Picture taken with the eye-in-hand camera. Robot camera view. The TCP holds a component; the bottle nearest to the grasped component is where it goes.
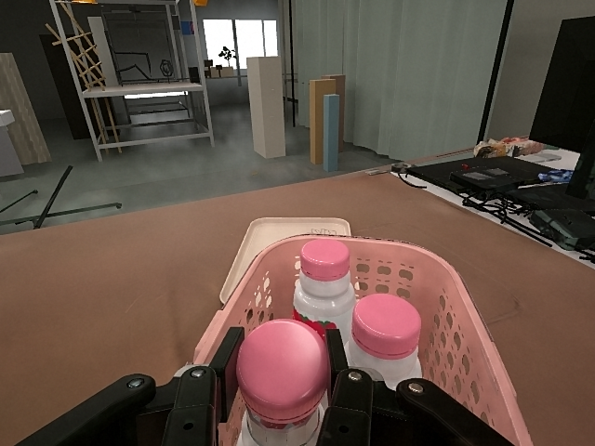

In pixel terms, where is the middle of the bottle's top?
[281, 395]
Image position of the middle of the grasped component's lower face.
[283, 374]
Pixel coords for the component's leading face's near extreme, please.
[287, 423]
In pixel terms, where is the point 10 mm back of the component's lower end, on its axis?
[282, 364]
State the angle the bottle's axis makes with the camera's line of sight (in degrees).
36
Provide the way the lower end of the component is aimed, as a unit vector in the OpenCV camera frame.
[0.01, 0.76, 0.65]
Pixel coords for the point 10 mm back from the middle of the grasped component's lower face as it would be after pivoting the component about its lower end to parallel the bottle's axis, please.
[282, 359]
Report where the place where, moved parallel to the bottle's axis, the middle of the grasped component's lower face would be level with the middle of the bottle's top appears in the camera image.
[284, 392]
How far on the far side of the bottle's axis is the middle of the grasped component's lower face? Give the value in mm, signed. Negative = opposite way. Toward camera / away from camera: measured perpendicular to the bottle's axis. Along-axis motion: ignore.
+1.6
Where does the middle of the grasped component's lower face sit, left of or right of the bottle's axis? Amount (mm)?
1.5 mm right
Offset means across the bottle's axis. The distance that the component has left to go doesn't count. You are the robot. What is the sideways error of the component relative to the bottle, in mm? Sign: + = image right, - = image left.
+1.5 mm
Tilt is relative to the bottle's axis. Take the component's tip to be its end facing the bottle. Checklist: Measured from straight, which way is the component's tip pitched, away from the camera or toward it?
The tip is pitched 14° away from the camera.
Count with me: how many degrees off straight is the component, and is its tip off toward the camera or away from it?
14 degrees, away from the camera.
